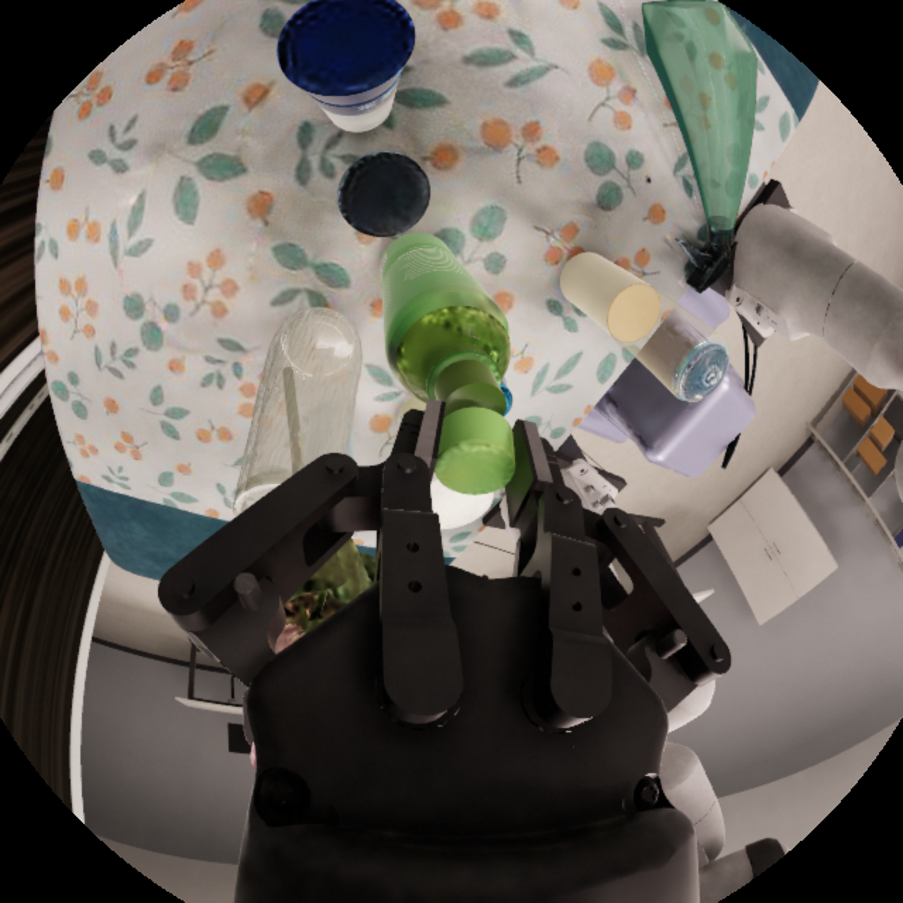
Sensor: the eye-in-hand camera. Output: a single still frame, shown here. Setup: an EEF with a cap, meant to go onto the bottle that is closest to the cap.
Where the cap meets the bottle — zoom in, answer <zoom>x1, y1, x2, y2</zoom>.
<zoom>400, 360, 550, 510</zoom>
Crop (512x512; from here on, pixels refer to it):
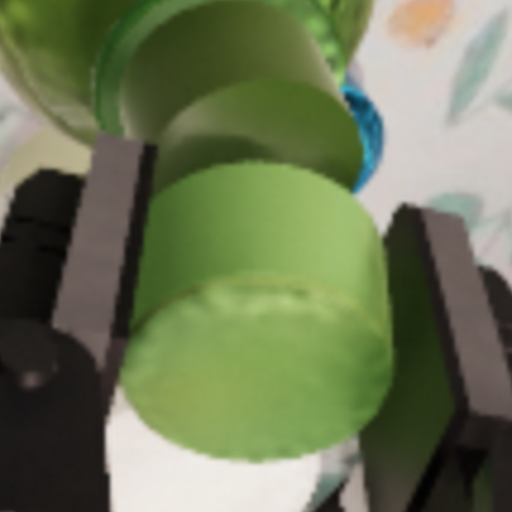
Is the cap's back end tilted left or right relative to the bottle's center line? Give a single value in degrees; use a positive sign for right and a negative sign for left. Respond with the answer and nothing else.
-12.9
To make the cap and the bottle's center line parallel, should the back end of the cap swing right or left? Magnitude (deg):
right, 12.9 degrees
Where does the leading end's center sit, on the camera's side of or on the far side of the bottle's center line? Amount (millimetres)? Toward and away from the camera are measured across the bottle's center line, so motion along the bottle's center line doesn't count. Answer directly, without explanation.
far side, 5.2 mm
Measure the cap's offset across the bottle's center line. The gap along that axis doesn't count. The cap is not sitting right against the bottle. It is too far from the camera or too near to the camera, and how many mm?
Too far from the camera, by 5.2 mm.
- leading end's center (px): (255, 262)
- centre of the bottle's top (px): (254, 174)
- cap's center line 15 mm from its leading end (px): (255, 362)
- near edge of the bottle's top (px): (224, 87)
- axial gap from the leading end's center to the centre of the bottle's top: 8.1 mm
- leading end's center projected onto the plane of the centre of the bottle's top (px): (239, 215)
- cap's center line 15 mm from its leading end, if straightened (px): (288, 360)
